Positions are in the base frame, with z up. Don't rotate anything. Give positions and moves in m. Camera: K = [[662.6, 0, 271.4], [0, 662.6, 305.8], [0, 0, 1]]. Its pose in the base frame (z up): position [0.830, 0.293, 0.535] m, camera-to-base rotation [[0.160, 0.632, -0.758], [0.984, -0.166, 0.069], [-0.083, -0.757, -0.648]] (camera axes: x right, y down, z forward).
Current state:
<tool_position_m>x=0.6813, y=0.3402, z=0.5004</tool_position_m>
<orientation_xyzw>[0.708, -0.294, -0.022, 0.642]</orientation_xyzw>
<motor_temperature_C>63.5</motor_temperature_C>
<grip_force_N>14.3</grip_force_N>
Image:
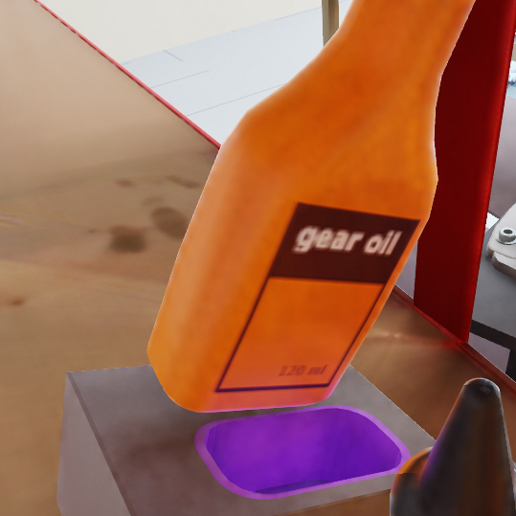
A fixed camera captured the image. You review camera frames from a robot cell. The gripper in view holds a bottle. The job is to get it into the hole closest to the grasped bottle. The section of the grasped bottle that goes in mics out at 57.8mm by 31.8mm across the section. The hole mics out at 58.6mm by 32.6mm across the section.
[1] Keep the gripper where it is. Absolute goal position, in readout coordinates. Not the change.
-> x=0.6813, y=0.3402, z=0.5004
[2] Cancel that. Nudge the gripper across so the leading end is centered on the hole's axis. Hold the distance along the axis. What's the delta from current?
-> x=0.0142, y=0.0197, z=-0.0028
